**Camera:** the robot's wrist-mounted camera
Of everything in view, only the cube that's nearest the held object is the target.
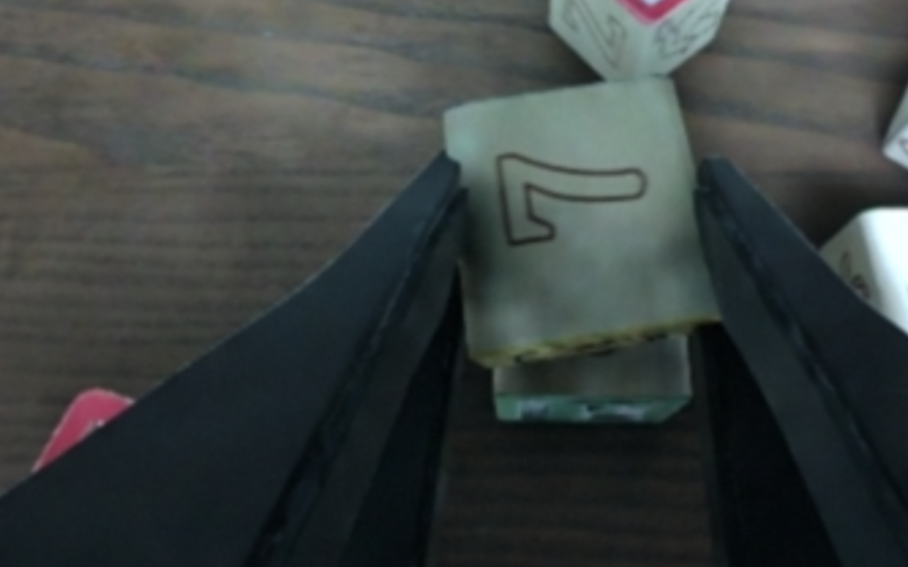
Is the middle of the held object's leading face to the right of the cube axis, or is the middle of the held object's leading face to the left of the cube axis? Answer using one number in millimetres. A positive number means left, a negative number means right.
4.7
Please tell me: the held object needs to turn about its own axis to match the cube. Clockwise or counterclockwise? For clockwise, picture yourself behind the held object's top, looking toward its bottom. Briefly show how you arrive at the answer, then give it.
Across its bottom, its midline runs from [478, 264] to [664, 234]
Matched to the cube, that would run from [477, 248] to [666, 250]
So it's rolled about 9° counterclockwise
=> clockwise
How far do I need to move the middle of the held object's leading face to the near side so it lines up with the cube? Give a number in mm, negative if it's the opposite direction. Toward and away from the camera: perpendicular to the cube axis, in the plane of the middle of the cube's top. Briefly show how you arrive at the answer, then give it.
Bottom at [571, 249], cube at [591, 293]
Gap along the axis ≈ 4.1 mm
Pushed straight on, it lands at [570, 257]
Its miss has a component of 28.7 px to the far side
Scale that way ≈ 6.2 px/mm
Offset = 28.7 / 6.2 = 4.6 mm
=> 4.6
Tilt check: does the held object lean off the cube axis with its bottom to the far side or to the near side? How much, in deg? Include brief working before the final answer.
Bottom at [571, 249]
30 mm back along its center line: [579, 203]
If it were straight, that would be at [587, 170]
The difference has a component of 33.5 px to the near side
At about 7.69 px/mm, that's 33.5 / 7.69 = 4.4 mm
Its top leans asin(4.4 / 30) = 8° that way, so its bottom points to the far side
=> far side, 8°
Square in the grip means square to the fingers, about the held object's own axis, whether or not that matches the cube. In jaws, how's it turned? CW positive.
-11°
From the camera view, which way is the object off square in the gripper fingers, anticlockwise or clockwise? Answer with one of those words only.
anticlockwise
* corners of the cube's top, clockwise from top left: [503, 201], [673, 205], [692, 399], [496, 396]
